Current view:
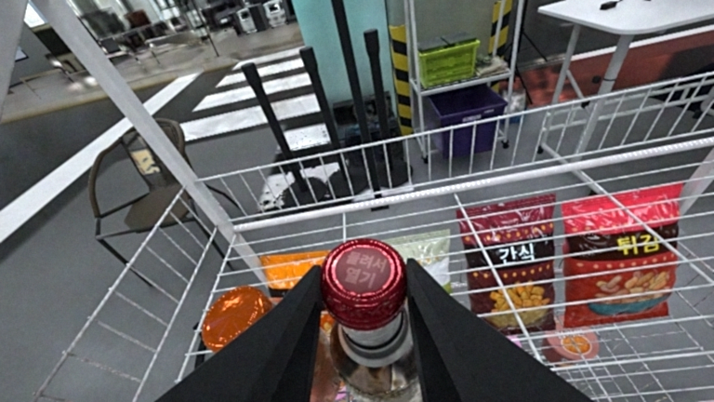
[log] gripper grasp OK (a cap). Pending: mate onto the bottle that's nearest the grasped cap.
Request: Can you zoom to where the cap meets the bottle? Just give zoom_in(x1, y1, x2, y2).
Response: zoom_in(280, 220, 430, 370)
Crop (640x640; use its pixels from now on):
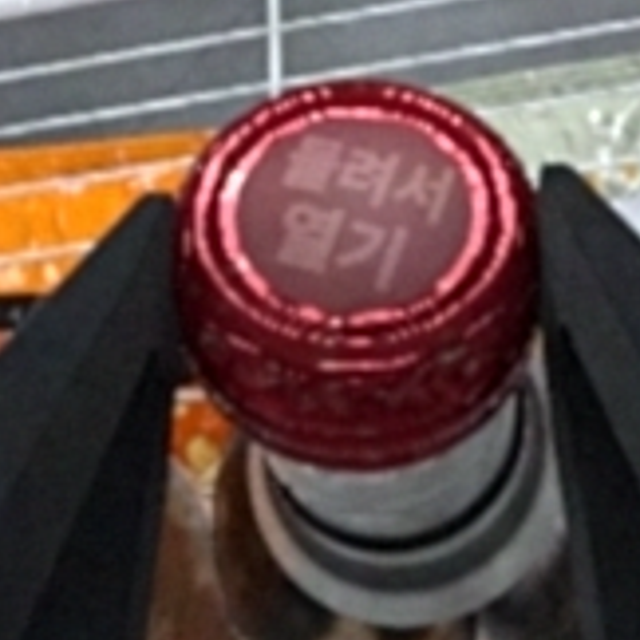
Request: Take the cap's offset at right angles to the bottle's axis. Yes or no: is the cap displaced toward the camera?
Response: Yes
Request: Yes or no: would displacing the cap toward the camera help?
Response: No
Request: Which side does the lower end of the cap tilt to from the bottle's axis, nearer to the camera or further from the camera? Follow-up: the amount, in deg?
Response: 1° nearer
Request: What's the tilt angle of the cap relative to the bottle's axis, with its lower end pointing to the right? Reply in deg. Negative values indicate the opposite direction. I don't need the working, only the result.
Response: -9
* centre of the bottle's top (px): [369, 351]
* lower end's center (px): [359, 300]
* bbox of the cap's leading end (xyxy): [183, 160, 538, 478]
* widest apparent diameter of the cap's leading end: 357 px
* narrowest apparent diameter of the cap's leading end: 316 px
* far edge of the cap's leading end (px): [308, 168]
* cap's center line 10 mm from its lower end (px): [355, 243]
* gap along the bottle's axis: 22 mm
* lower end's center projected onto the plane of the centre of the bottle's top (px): [392, 389]
